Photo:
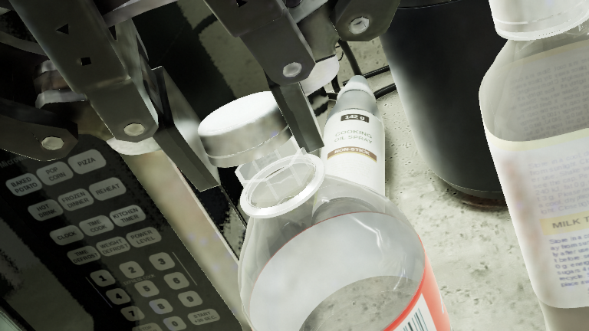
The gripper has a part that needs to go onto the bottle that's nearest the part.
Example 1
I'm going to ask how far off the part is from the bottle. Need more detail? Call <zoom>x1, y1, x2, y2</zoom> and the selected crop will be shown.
<zoom>190, 60, 330, 200</zoom>
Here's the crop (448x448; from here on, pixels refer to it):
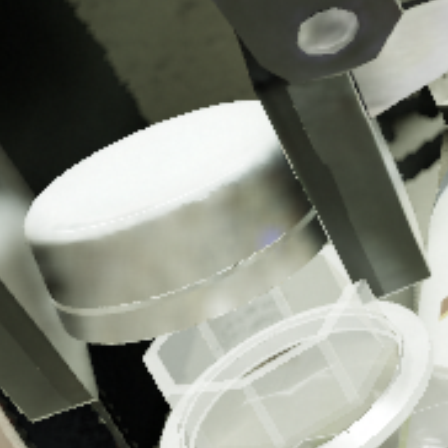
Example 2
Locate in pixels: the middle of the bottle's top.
(249,317)
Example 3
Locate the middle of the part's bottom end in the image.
(201,269)
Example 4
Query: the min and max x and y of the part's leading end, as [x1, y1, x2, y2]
[66, 197, 339, 347]
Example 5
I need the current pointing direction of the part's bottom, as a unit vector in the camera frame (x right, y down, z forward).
[0.36, 0.85, 0.39]
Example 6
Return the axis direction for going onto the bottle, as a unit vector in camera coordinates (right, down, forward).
[0.41, 0.77, 0.50]
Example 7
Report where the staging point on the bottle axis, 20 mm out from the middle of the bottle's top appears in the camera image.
(152,145)
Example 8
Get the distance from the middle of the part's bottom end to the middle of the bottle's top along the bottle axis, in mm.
4.7
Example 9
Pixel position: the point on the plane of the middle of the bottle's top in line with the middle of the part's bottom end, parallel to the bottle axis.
(223,307)
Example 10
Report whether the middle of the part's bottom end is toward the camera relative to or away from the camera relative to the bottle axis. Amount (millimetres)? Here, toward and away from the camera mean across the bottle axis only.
4.5 mm away
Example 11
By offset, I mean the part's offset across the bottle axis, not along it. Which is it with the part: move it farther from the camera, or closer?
Move it closer to the camera, 4.5 mm.
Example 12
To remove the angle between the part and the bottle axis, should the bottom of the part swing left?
no
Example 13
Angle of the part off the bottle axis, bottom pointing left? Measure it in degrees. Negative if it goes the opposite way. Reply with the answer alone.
+5
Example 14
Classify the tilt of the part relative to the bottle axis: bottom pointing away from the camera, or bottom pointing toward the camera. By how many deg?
7° toward
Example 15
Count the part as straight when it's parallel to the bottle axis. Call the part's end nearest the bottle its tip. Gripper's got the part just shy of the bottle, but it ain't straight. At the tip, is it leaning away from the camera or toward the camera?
Toward
